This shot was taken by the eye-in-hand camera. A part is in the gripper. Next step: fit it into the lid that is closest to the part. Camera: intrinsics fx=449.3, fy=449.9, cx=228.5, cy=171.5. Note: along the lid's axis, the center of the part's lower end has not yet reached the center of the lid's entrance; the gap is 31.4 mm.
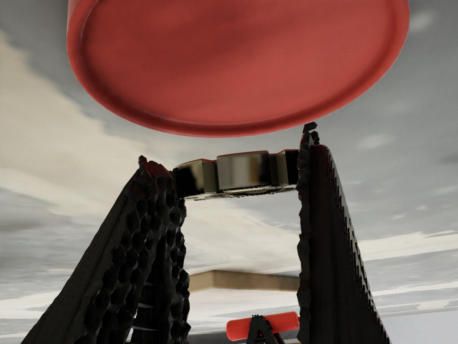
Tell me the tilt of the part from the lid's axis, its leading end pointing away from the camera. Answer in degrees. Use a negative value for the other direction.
-15
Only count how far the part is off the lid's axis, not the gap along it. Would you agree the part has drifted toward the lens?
Yes
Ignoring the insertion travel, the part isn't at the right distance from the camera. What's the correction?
Move it farther from the camera.
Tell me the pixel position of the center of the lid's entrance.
(239, 68)
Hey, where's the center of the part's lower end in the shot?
(248, 162)
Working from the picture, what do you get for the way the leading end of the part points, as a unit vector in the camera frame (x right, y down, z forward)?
[-0.09, -0.99, 0.11]
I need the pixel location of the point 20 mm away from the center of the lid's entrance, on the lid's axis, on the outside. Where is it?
(245, 132)
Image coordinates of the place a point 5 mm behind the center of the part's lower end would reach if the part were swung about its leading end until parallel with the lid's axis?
(250, 181)
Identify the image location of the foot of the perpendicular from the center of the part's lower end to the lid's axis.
(249, 171)
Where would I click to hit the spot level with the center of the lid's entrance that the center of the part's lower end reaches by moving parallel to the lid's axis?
(237, 54)
